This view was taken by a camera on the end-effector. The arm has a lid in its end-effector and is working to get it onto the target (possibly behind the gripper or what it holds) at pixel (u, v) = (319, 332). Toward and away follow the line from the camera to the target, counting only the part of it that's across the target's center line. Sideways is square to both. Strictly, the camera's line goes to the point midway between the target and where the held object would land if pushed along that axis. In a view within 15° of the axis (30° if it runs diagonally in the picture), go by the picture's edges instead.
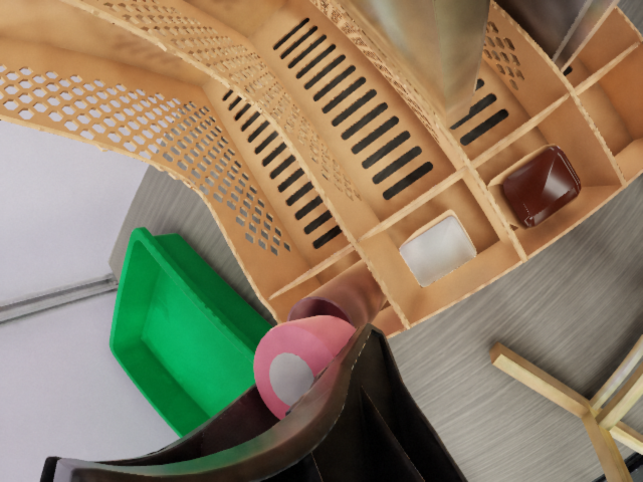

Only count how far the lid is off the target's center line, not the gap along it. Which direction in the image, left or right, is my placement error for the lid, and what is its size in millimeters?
Right, 13.6 mm
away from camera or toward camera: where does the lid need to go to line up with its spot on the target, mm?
away from camera, 11.9 mm
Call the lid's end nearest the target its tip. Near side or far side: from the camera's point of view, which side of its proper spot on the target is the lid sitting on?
Near side
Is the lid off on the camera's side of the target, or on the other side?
the camera's side
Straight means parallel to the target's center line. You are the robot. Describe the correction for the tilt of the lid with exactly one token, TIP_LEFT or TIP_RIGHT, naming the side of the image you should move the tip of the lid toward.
TIP_LEFT
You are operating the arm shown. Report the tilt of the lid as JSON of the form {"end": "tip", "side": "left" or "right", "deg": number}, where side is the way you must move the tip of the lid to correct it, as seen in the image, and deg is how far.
{"end": "tip", "side": "left", "deg": 15}
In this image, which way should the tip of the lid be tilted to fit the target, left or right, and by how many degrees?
Left, 15 degrees
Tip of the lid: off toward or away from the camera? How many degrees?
Away, 3°
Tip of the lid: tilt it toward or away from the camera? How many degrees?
Toward, 3°
